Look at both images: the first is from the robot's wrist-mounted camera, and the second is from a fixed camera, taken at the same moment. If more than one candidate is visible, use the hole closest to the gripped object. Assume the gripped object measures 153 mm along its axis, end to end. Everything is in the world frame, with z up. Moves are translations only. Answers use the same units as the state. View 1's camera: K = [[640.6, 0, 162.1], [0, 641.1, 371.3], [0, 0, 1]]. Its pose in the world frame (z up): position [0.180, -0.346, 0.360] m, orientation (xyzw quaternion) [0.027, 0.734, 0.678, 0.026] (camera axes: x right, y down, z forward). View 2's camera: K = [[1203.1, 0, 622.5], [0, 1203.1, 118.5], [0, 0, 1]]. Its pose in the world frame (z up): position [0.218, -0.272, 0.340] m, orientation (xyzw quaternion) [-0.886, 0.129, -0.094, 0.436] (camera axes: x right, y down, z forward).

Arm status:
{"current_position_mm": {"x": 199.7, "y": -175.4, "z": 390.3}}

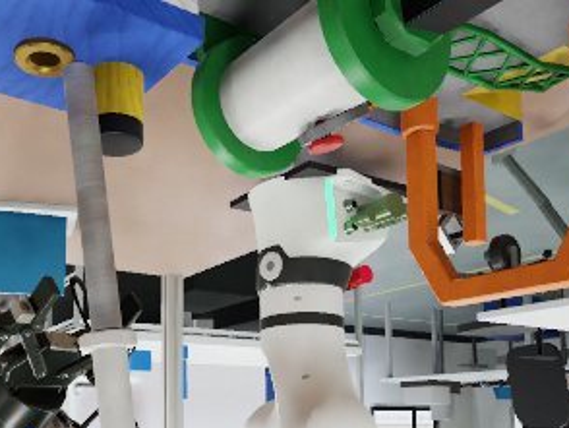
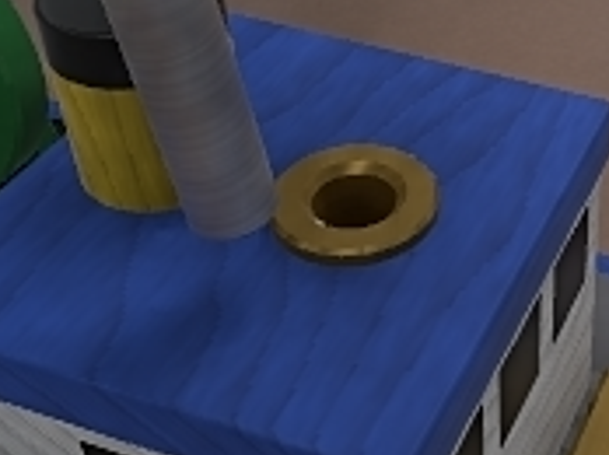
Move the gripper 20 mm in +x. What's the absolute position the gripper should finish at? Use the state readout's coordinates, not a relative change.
{"x": 219.7, "y": -175.4, "z": 390.3}
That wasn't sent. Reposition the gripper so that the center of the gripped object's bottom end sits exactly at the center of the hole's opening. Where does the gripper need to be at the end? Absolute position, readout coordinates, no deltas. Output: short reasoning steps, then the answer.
Now at {"x": 199.7, "y": -175.4, "z": 390.3}
Move by {"x": 10.9, "y": 8.5, "z": -5.9}
x: 199.7 + 10.9 = 210.6
y: -175.4 + 8.5 = -166.9
z: 390.3 - 5.9 = 384.4
Final answer: {"x": 210.6, "y": -166.9, "z": 384.4}
